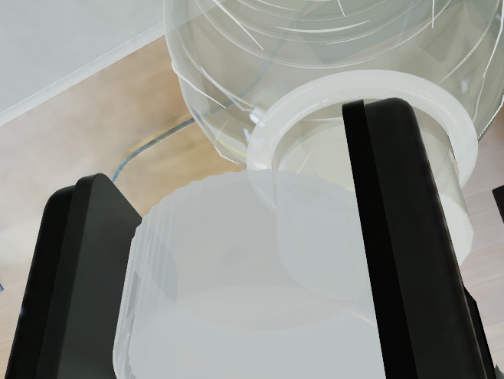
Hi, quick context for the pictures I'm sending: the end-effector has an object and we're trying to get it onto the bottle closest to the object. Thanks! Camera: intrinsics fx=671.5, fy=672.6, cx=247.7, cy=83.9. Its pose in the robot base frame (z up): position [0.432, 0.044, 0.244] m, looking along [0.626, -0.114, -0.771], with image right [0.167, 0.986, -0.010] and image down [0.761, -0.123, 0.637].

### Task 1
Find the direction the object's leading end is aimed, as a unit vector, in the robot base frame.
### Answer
[0.04, 0.00, -1.00]
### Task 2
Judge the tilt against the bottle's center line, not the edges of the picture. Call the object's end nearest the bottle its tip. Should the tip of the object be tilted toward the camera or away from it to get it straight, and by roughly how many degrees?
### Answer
Toward the camera, 2.3°
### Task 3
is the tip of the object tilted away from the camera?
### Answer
yes
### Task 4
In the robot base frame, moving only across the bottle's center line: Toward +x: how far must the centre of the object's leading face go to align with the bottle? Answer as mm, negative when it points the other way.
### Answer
+8.3
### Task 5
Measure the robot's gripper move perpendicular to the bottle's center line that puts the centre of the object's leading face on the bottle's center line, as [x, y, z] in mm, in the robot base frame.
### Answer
[8.3, 12.6, 0.0]
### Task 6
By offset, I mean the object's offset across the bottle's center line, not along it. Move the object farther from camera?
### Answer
Yes
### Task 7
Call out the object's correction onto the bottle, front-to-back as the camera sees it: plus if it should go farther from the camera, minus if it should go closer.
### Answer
+7.8 mm
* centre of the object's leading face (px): (263, 263)
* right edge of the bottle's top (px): (474, 240)
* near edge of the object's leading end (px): (246, 167)
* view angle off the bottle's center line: 53.8 degrees
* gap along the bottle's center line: 6.8 mm
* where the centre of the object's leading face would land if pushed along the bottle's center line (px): (262, 214)
